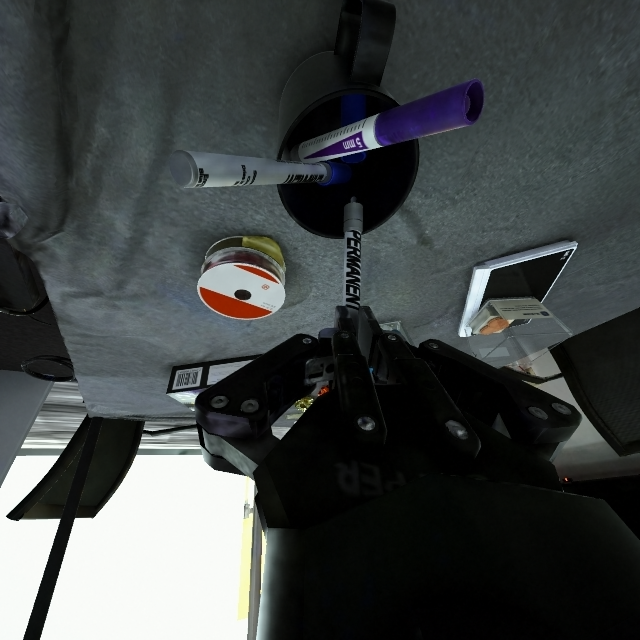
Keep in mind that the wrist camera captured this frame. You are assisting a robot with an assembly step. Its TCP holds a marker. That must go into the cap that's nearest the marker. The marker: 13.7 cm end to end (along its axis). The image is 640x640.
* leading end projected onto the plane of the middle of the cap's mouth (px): (353, 161)
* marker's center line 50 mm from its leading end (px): (352, 267)
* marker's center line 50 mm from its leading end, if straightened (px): (353, 270)
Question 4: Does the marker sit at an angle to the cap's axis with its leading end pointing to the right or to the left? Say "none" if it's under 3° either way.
none
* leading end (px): (353, 196)
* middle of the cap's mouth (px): (353, 157)
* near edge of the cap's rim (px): (353, 151)
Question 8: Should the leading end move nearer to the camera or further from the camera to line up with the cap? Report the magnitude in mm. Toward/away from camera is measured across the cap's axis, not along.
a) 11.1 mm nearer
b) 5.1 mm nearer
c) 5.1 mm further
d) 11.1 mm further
b
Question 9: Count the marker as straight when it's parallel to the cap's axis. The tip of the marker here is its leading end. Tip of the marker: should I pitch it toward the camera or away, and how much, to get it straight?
Toward, 12°
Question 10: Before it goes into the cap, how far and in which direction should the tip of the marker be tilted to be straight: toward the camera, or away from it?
12° toward the camera
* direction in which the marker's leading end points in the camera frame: [0.03, -0.99, 0.11]
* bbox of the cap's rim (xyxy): [342, 151, 364, 162]
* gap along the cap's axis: 23.5 mm
